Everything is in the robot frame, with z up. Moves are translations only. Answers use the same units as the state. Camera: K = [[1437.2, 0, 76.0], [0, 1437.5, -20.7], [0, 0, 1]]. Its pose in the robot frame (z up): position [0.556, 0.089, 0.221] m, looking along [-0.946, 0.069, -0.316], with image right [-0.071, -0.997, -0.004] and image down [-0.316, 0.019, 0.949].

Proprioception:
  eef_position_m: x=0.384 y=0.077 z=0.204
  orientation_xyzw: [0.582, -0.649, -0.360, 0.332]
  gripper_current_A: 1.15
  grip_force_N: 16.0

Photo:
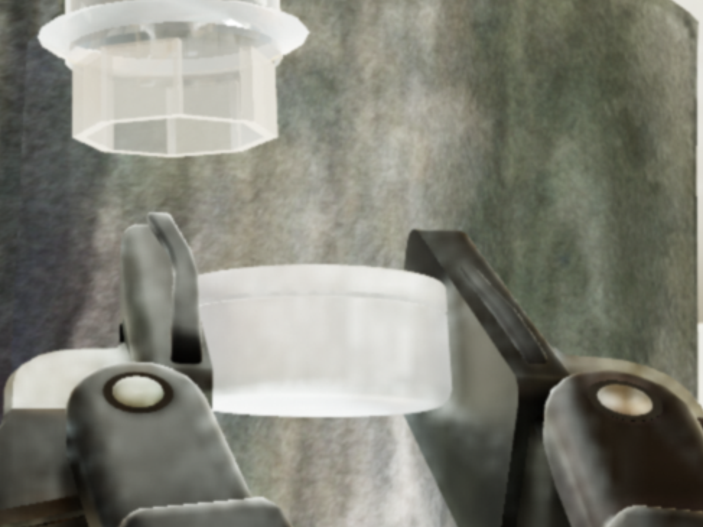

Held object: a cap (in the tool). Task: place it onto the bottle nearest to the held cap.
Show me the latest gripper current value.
1.15 A
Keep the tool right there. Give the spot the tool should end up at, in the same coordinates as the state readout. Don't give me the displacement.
x=0.384 y=0.077 z=0.204
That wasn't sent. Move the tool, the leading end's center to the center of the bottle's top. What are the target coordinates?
x=0.380 y=0.091 z=0.187
